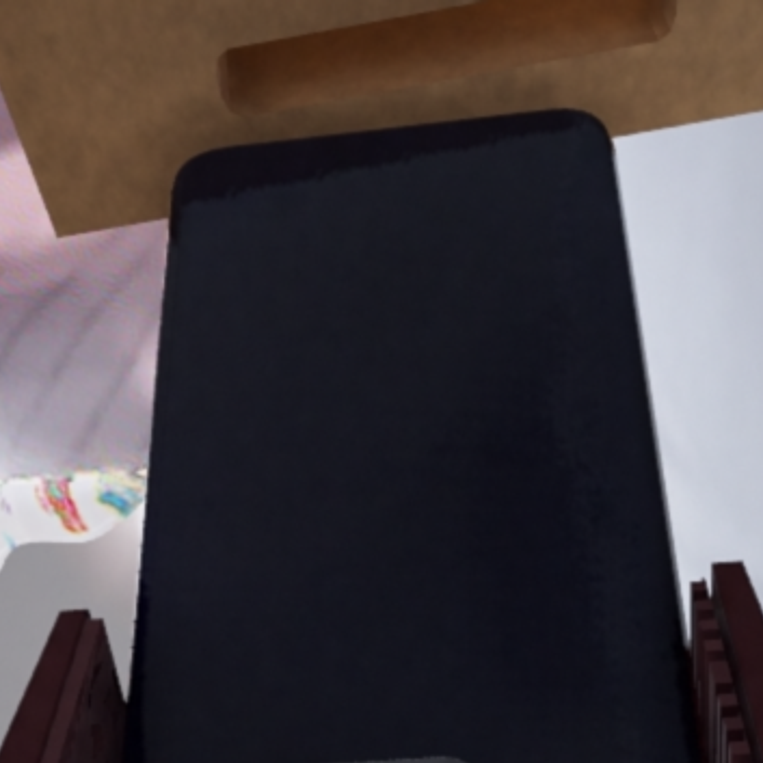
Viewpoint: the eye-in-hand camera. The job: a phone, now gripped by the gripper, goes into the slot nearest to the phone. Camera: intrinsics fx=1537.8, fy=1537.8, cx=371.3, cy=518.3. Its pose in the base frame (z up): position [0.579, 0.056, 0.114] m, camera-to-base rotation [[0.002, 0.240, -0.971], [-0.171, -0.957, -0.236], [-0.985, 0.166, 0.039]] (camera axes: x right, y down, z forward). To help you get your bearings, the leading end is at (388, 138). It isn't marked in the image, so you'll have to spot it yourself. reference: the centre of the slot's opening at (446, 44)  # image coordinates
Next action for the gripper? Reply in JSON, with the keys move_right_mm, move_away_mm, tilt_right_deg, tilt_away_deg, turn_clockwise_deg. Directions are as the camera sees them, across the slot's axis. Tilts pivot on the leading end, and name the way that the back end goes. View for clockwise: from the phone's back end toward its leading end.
{"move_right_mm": 13.0, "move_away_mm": -5.1, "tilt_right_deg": 6, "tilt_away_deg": -6, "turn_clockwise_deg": 0}
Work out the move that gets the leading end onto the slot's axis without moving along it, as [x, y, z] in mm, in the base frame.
[3.4, 4.8, -12.6]
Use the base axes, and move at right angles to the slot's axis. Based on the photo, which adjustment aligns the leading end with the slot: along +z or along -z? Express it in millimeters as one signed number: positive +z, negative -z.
-13
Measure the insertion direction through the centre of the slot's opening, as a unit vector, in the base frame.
[-0.81, 0.58, 0.00]
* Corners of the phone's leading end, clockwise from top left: (193, 145), (583, 99), (584, 131), (202, 175)
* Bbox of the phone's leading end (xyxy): [193, 99, 584, 175]
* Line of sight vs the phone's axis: 42 degrees
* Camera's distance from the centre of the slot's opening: 27.9 cm
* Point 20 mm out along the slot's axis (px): (462, 111)
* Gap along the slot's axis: 15 mm
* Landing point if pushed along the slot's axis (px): (379, 86)
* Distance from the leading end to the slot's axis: 14 mm
